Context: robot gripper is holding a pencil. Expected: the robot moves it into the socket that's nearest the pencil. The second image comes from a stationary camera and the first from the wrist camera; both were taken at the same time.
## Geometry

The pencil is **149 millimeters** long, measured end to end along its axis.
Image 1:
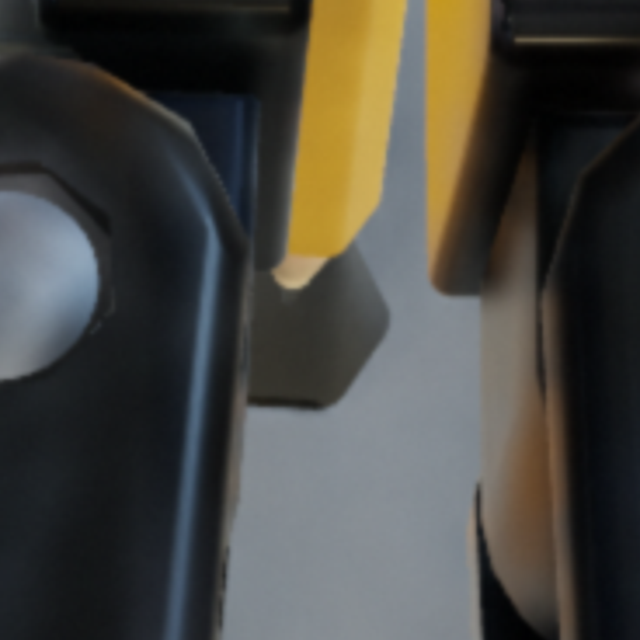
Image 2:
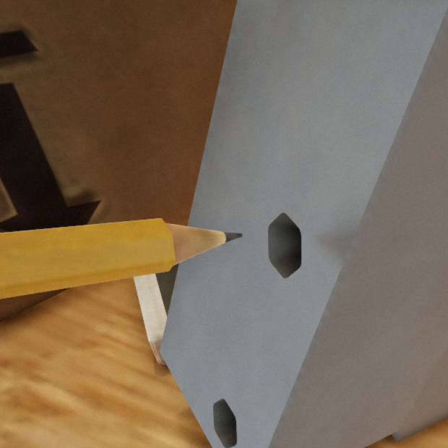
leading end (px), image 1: (289, 301)
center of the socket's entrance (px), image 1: (284, 313)
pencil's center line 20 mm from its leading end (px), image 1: (308, 107)
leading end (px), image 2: (242, 235)
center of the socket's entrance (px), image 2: (284, 245)
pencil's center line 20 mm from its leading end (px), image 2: (99, 252)
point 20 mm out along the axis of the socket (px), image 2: (165, 256)
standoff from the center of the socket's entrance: 8.6 mm
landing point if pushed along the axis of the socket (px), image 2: (287, 232)
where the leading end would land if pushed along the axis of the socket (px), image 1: (283, 363)

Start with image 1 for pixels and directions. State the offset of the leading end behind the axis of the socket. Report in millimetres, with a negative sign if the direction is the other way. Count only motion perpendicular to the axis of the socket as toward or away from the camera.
-2.9

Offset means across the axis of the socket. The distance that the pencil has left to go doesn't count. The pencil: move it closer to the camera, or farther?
Farther

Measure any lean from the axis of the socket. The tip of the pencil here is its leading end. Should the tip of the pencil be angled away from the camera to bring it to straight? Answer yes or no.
yes

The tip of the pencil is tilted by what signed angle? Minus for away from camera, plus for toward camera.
+4°

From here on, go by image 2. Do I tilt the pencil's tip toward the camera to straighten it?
No.

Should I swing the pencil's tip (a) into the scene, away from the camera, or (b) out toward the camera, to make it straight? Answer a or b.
a

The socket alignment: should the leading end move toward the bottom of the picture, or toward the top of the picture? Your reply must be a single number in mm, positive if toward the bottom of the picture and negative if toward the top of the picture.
+2.4

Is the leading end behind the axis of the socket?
no
